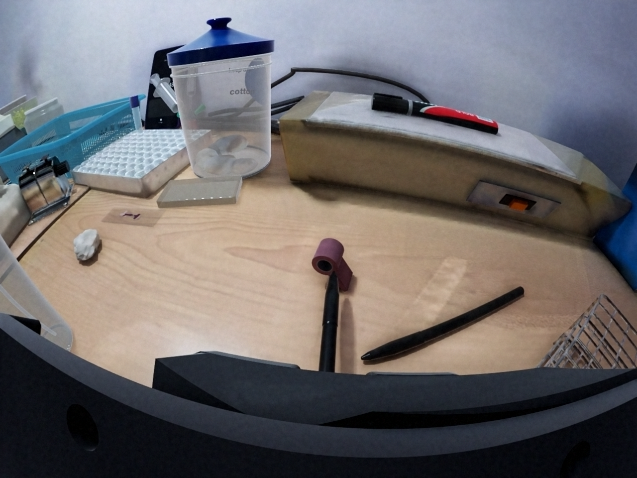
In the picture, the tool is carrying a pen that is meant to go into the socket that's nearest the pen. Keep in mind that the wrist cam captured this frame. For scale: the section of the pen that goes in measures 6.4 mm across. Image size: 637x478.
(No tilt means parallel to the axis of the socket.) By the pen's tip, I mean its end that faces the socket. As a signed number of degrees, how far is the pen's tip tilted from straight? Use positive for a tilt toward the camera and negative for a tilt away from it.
-6°
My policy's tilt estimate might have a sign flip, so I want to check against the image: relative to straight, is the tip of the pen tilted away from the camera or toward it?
The tip is tilted away from the camera.
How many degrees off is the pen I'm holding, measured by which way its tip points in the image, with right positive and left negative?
-11°
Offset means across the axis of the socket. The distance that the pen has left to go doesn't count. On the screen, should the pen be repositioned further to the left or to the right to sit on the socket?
It should be repositioned further to the left.
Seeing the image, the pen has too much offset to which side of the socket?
The right
